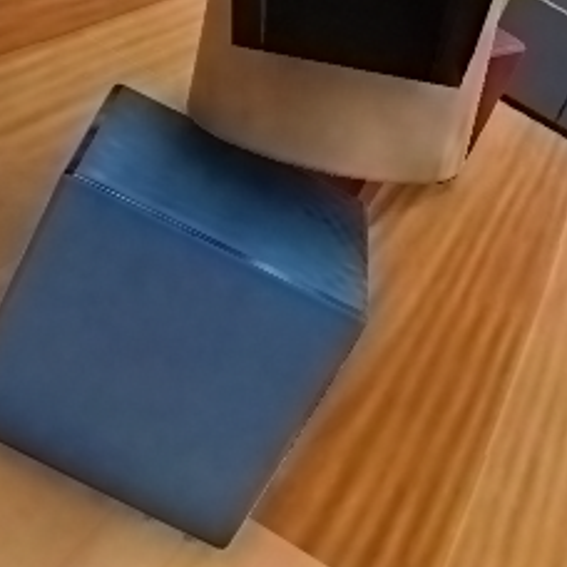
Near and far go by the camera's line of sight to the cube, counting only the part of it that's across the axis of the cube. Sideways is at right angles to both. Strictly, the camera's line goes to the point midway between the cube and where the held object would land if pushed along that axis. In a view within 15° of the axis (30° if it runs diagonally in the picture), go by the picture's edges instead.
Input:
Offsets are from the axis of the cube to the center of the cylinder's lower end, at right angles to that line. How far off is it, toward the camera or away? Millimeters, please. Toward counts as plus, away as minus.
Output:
-12.0 mm
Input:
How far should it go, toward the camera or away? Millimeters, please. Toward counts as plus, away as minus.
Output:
+12.0 mm
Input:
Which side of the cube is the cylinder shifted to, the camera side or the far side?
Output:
The far side, 12.0 mm.
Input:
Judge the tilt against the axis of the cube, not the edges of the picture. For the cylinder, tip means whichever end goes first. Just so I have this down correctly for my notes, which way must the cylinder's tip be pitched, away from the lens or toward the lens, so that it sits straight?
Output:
Away
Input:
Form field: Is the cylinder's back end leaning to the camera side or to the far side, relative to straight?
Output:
The back end leans 4° to the far side.
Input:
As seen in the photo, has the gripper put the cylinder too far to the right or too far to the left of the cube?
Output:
It has put it too far to the right.
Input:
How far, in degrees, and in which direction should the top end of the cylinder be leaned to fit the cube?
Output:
15° to the right
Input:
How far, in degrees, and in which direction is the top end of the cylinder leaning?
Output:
15° to the left
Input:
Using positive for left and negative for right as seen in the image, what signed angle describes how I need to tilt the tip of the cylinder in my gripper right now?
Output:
15°
